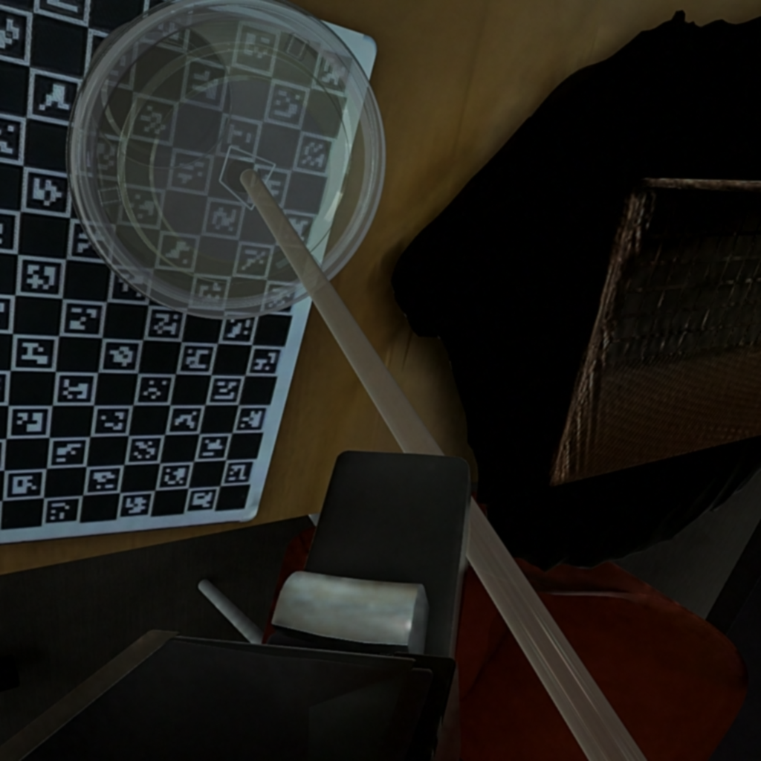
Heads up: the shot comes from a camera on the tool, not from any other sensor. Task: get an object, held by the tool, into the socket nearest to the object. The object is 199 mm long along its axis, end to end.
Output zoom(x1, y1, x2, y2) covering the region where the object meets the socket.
zoom(200, 120, 300, 220)
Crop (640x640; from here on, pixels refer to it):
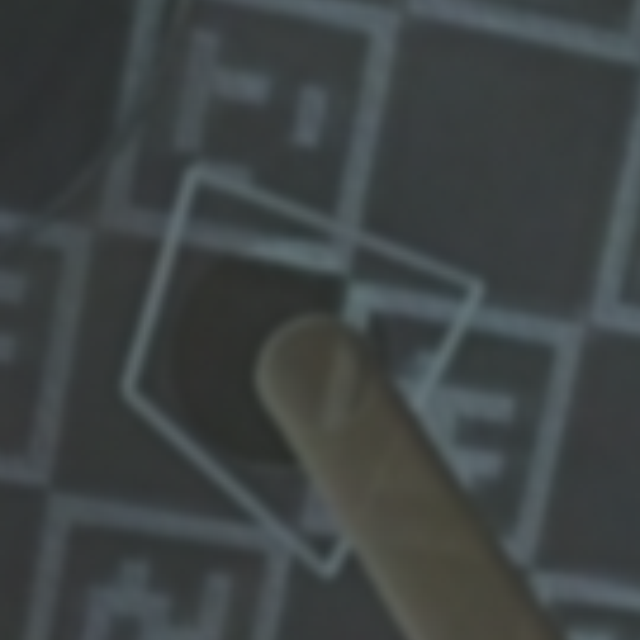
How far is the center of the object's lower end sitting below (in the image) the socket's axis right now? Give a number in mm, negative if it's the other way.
-0.1
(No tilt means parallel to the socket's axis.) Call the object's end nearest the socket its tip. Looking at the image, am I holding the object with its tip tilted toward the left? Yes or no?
No
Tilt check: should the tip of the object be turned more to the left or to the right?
left
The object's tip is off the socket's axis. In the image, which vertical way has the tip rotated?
Up
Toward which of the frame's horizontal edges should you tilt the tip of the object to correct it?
Toward the bottom edge
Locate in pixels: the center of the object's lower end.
(317, 374)
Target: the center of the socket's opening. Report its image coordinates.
(313, 372)
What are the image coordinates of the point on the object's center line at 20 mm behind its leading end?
(420, 536)
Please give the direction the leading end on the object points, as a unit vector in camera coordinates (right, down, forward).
[-0.37, -0.58, 0.72]
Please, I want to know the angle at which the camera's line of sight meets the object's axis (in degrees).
25°
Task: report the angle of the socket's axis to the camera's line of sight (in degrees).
22°
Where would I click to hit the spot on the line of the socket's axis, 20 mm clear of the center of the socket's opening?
(441, 491)
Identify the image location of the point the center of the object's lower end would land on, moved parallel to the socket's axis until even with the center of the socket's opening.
(313, 370)
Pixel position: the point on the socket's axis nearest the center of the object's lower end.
(317, 376)
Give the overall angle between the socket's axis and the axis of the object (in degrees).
7°
